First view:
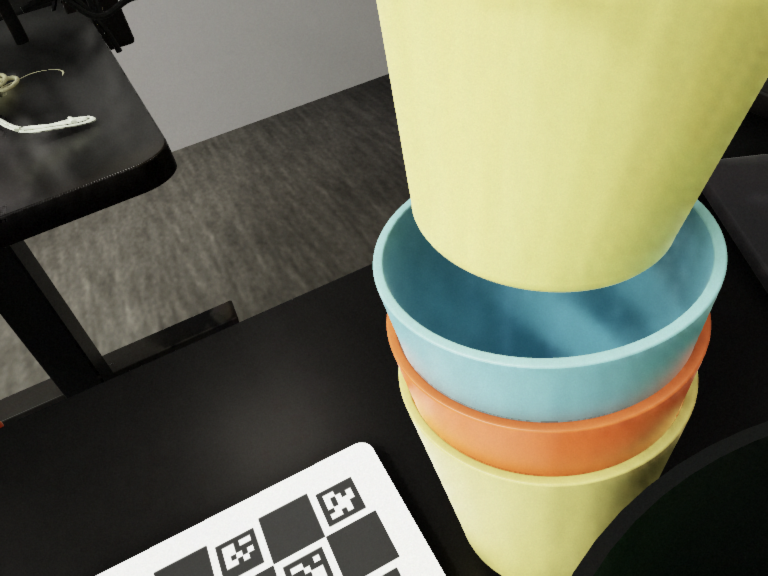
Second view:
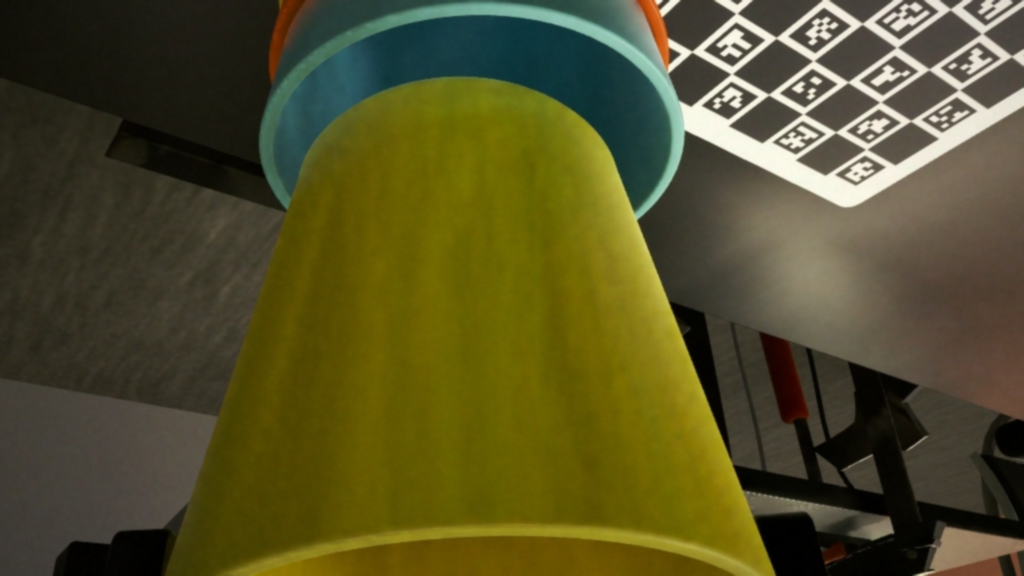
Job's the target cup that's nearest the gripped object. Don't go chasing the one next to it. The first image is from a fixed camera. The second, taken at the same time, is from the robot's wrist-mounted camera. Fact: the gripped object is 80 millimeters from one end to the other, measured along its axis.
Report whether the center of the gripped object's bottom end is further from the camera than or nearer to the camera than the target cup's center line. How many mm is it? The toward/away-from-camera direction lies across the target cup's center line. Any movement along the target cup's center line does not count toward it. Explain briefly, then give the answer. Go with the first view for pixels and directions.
The first view: leading end at (538, 207), target cup at (537, 239)
The second view: leading end at (460, 199), target cup at (475, 167)
Let g be the gap along the axis, d the offset away from the first view's camera, and s the offset to the right in the first view
s ≈ 0.4 mm
In the first view it looks 7.3 mm out along the axis: 0.8 g + 0.61 d = 7.3
In the second view it looks -3.1 mm across the axis (right is positive): -0.95 d - 0.32 s = -3.1
Solving: g = 6.7 mm, d = 3.1 mm
Final answer: 3.1 mm further
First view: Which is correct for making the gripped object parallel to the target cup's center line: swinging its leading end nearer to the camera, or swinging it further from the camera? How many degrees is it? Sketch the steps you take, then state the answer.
Leading end at (538, 207)
30 mm back along its center line: (559, 82)
If it were straight, that would be at (537, 80)
The difference has a component of 2.7 px nearer to the camera
At about 2.16 px/mm, that's 2.7 / 2.16 = 1.2 mm
Its rear end leans asin(1.2 / 30) = 2° that way, so its leading end points further from the camera
Final answer: 2° nearer
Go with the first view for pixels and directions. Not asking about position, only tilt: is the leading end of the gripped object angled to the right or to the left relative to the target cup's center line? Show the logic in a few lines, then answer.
Leading end at (538, 207)
30 mm back along its center line: (559, 82)
If it were straight, that would be at (537, 80)
The difference has a component of 22.3 px to the right
At about 5.33 px/mm, that's 22.3 / 5.33 = 4.2 mm
Its rear end leans asin(4.2 / 30) = 8° that way, so its leading end points to the left
Final answer: Left
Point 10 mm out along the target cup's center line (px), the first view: (537, 203)
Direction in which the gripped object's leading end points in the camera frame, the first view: [0.04, 0.71, 0.70]
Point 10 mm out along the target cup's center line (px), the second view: (477, 210)
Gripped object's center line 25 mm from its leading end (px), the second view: (463, 307)
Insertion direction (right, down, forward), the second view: [-0.06, -0.86, 0.50]
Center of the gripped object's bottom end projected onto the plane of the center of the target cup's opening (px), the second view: (459, 170)
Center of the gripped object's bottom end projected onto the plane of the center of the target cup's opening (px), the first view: (539, 231)
